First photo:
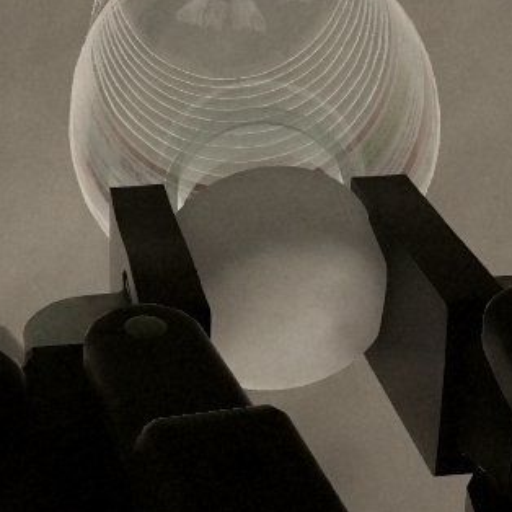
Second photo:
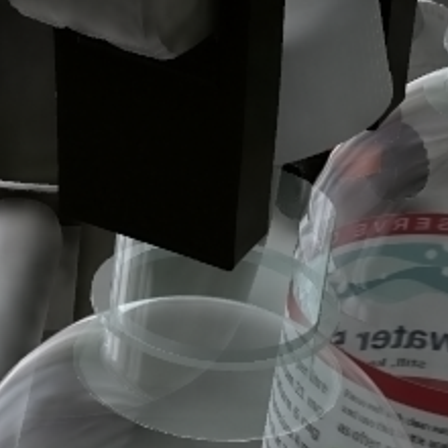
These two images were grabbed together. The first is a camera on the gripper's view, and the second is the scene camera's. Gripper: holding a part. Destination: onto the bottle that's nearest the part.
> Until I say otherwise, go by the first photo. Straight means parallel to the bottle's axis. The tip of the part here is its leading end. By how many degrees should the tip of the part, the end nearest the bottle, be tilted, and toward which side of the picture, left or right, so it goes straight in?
5.8° to the right

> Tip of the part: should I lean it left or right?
Right.

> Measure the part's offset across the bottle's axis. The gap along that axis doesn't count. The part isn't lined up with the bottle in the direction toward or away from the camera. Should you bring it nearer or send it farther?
Farther

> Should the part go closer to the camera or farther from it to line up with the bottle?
Farther

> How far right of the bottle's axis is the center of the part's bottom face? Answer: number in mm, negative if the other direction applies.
-0.5

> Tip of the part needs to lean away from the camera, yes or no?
Yes

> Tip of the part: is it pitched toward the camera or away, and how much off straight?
Toward, 15.6°
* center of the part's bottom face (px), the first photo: (265, 255)
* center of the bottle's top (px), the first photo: (261, 203)
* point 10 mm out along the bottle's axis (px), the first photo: (265, 230)
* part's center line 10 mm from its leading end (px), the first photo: (281, 306)
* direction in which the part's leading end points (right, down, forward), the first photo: [-0.06, -0.55, 0.83]
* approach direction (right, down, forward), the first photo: [0.10, -0.33, 0.94]
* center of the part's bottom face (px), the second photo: (260, 111)
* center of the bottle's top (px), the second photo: (216, 293)
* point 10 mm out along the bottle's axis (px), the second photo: (226, 214)
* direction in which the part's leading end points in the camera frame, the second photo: [0.23, 0.80, 0.56]
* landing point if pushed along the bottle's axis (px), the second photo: (234, 296)
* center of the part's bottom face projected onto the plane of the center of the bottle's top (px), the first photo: (255, 190)
